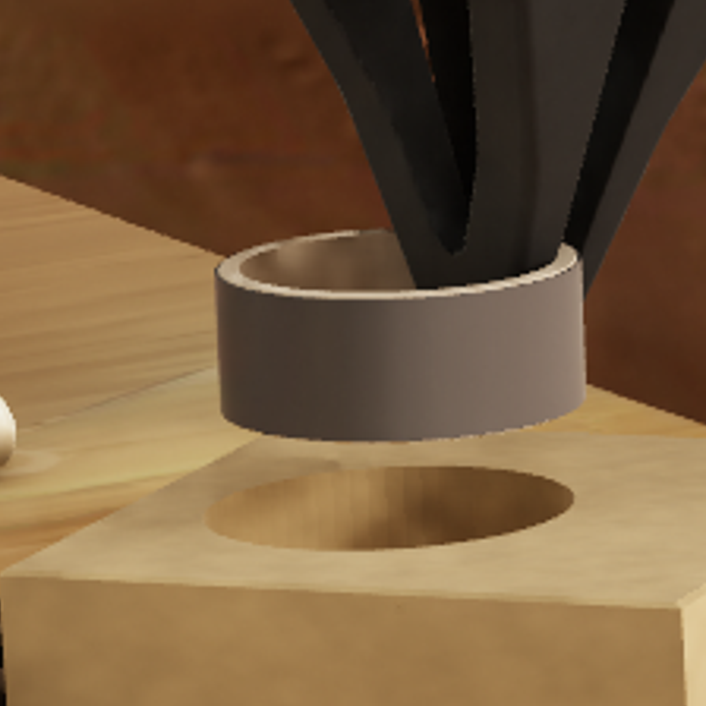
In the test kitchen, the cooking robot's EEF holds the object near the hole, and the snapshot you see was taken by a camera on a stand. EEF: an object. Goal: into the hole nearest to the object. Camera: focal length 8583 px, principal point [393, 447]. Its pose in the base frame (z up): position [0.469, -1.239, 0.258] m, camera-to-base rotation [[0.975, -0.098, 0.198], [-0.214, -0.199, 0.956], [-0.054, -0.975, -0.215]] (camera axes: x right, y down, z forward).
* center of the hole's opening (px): [388, 507]
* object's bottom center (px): [403, 405]
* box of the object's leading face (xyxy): [221, 368, 585, 444]
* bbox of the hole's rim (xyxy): [204, 465, 574, 550]
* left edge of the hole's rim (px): [202, 517]
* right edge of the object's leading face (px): [586, 398]
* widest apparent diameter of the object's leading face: 364 px
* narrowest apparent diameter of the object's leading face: 75 px
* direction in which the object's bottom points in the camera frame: [0.04, 0.98, 0.21]
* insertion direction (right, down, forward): [0.05, 0.97, 0.22]
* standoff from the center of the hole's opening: 11.1 mm
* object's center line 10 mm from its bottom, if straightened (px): [398, 325]
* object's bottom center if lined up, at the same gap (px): [383, 417]
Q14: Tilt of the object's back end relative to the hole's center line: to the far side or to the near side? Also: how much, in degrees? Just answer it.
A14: 0°
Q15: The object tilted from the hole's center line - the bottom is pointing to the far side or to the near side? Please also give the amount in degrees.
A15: 0°
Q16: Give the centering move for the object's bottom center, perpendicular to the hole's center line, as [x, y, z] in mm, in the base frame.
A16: [-3.7, -5.6, 0.0]
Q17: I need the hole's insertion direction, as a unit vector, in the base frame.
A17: [0.00, 0.00, -1.00]
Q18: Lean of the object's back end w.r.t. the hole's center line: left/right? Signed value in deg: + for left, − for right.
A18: -1
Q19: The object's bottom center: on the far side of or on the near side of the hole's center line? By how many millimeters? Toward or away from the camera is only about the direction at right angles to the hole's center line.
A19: 6.3 mm to the far side
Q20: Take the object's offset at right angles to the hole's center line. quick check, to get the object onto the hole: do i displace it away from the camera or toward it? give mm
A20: toward the camera, 6.3 mm
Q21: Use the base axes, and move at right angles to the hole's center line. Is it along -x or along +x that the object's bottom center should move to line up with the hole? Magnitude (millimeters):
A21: 3.7 mm -x
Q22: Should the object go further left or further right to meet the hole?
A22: left
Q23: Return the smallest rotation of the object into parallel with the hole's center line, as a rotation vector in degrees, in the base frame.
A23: [0, -1, 0]
